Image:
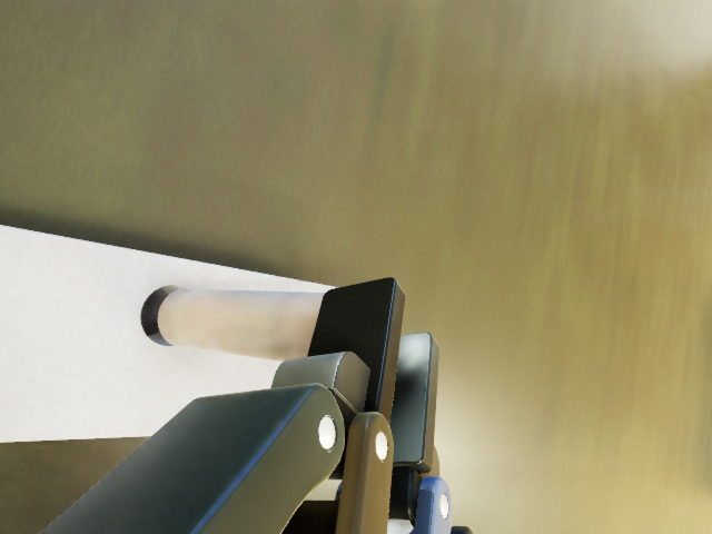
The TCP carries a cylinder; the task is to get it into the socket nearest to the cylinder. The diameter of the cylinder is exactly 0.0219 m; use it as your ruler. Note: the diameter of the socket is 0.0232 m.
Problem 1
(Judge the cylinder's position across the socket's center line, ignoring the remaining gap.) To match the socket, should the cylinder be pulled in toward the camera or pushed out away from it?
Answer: Pulled in
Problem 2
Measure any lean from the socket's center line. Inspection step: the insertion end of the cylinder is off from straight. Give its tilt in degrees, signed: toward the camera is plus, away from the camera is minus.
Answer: 13°
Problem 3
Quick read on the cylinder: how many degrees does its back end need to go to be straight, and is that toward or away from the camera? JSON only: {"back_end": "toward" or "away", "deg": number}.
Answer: {"back_end": "toward", "deg": 13}
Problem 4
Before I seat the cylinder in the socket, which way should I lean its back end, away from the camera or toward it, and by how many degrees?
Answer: Toward the camera, by 13 degrees.
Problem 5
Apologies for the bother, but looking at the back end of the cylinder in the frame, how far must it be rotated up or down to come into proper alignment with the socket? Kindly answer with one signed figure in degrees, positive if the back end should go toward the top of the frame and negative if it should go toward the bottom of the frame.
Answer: -4°
